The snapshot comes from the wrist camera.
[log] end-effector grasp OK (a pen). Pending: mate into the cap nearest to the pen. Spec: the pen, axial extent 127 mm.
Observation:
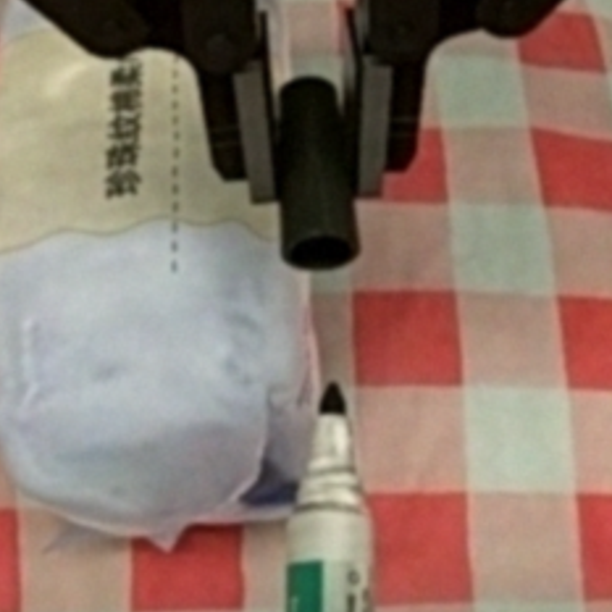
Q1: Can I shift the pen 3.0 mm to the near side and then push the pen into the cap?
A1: Not yet. That move goes the wrong way. Swing the pen's back end 5° right, pivoting on its leading end. Move the pen 3.0 mm to the far side. Then guide it straight in.
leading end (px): (332, 383)
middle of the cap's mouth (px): (320, 253)
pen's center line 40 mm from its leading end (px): (329, 593)
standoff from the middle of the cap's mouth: 30.3 mm
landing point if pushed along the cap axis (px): (321, 245)
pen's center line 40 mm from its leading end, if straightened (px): (349, 592)
